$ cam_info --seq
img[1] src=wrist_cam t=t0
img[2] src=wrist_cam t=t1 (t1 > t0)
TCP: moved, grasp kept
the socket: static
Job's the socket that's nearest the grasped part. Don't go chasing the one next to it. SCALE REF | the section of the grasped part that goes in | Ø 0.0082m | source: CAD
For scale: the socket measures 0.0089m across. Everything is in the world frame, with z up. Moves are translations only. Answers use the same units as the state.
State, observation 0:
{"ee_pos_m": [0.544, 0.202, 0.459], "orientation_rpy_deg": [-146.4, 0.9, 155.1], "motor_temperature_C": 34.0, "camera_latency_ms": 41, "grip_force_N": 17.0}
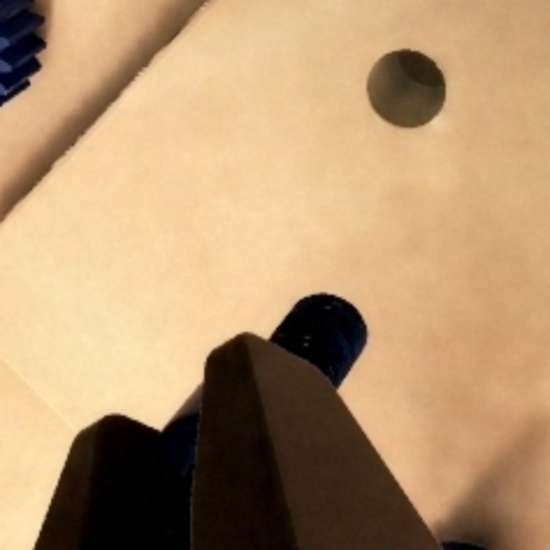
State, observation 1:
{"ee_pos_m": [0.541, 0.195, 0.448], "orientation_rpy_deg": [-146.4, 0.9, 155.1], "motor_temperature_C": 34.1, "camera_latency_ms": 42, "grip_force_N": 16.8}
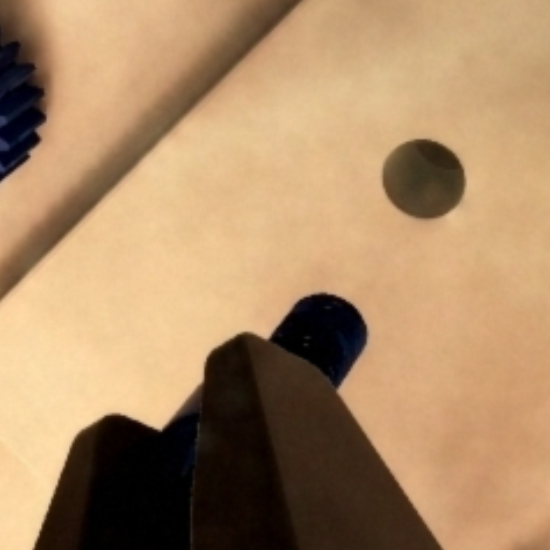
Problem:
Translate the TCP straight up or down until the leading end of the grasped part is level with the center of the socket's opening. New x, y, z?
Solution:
[0.541, 0.195, 0.427]
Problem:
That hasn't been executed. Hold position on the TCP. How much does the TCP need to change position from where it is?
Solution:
[0.000, 0.000, 0.000]
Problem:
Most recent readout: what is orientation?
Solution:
[-146.4, 0.9, 155.1]
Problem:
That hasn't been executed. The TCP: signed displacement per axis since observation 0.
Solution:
[-0.003, -0.007, -0.011]
